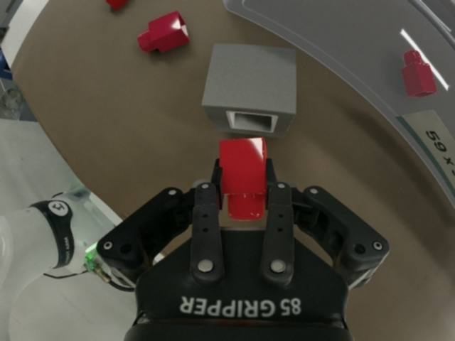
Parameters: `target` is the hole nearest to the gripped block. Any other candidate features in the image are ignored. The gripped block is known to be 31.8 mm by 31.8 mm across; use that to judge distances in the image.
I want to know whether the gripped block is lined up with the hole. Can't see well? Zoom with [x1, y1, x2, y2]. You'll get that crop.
[180, 60, 380, 260]
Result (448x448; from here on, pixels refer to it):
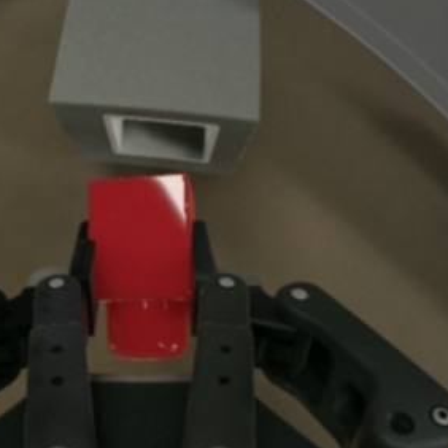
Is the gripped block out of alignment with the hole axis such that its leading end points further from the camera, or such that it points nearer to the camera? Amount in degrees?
2° further
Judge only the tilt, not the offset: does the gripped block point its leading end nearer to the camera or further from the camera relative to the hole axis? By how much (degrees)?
2° further
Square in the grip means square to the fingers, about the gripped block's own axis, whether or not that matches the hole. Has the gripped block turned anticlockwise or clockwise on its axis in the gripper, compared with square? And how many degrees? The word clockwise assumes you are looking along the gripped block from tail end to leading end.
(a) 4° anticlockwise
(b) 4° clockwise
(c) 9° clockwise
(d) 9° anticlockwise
d
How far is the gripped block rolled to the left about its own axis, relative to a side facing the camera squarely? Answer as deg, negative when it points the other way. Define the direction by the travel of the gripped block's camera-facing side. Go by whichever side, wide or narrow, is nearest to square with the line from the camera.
9
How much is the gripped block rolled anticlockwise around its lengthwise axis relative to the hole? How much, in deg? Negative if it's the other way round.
8
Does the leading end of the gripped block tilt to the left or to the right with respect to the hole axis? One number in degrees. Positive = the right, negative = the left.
-8
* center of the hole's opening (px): (161, 140)
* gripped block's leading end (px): (145, 190)
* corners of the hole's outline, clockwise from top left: (110, 117), (212, 127), (203, 160), (118, 151)
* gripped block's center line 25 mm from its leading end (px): (146, 262)
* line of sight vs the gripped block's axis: 74°
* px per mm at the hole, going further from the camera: 1.0
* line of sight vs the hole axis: 69°
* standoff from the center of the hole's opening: 18.1 mm
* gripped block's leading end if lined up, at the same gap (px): (155, 189)
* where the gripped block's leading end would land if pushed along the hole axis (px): (150, 141)
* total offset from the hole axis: 4.1 mm
